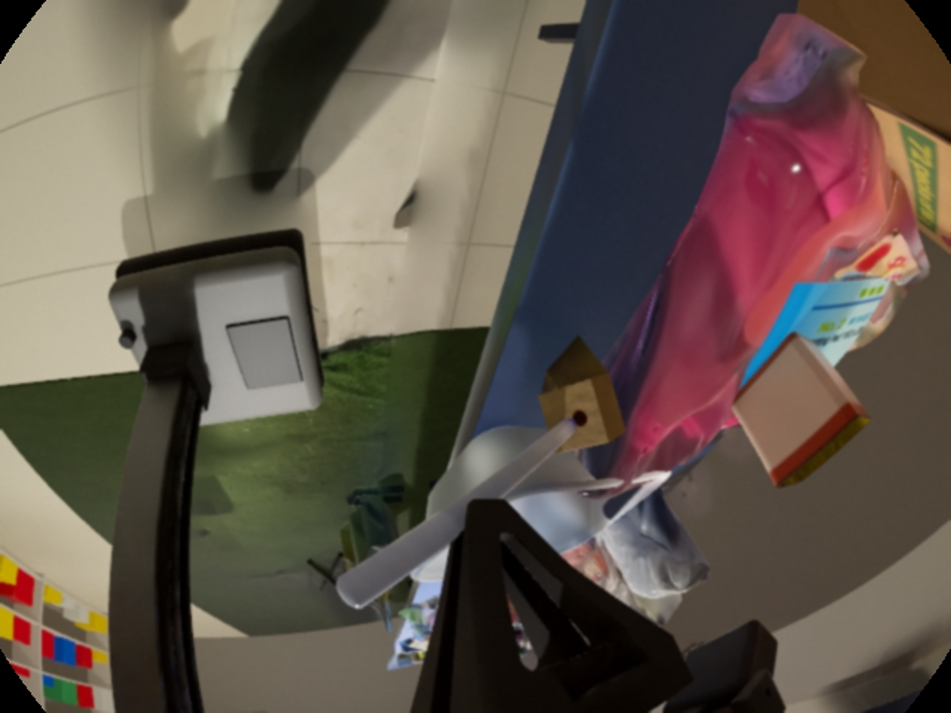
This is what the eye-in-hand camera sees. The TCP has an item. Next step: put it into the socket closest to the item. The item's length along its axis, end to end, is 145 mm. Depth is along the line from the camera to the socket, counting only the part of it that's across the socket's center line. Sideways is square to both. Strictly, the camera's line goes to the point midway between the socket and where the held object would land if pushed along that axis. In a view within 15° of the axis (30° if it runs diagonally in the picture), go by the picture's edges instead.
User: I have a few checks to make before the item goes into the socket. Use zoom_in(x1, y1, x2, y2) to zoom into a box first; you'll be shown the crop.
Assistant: zoom_in(470, 360, 620, 510)
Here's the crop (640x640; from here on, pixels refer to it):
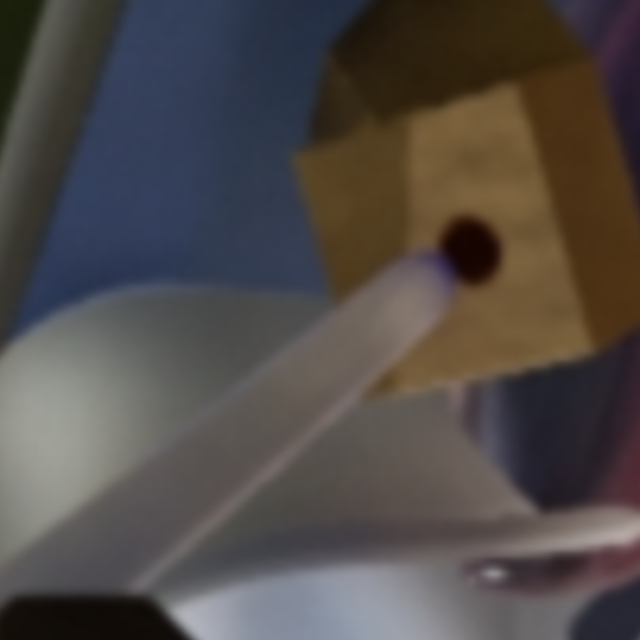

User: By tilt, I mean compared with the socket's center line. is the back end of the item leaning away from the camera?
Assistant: no

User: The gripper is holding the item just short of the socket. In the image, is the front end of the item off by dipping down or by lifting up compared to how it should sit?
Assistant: up

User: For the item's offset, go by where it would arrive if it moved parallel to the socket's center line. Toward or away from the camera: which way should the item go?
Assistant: Away from the camera

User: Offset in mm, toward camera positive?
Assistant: 5.1 mm
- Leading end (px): (433, 275)
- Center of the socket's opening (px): (469, 251)
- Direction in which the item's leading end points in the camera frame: [0.58, -0.18, 0.79]
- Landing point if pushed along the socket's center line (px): (503, 246)
